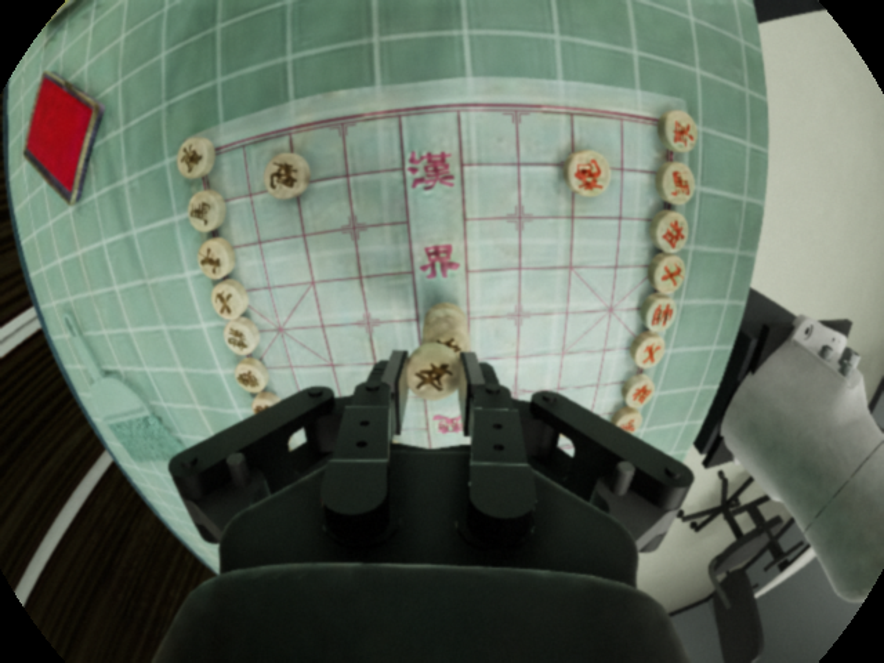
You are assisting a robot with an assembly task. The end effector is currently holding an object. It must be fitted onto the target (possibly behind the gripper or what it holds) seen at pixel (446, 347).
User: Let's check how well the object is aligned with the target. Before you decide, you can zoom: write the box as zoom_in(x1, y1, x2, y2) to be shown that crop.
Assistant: zoom_in(380, 280, 520, 420)
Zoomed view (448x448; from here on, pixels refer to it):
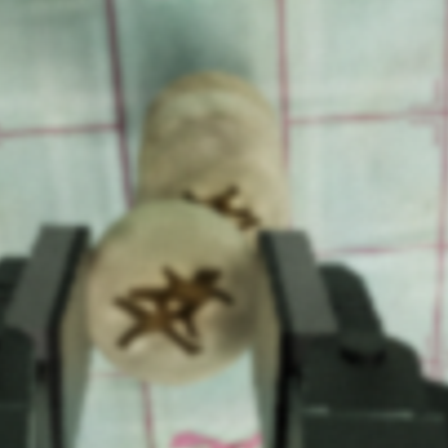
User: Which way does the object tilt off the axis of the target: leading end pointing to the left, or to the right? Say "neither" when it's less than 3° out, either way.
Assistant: neither
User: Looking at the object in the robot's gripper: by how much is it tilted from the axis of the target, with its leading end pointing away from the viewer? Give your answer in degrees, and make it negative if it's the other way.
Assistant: 11
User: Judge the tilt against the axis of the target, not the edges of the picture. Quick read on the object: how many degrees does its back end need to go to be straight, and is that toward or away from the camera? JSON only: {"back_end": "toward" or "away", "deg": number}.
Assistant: {"back_end": "away", "deg": 11}
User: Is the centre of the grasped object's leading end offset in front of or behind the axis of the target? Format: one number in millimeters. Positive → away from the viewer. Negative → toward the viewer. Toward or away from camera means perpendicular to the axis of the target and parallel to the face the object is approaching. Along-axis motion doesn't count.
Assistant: -0.4
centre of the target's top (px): [212, 214]
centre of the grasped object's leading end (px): [172, 280]
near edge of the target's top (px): [214, 144]
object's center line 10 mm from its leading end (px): [172, 308]
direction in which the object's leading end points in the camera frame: [-0.01, -0.28, 0.96]
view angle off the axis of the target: 30°
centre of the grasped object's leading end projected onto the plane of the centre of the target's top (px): [176, 211]
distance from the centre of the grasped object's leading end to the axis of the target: 5.8 mm
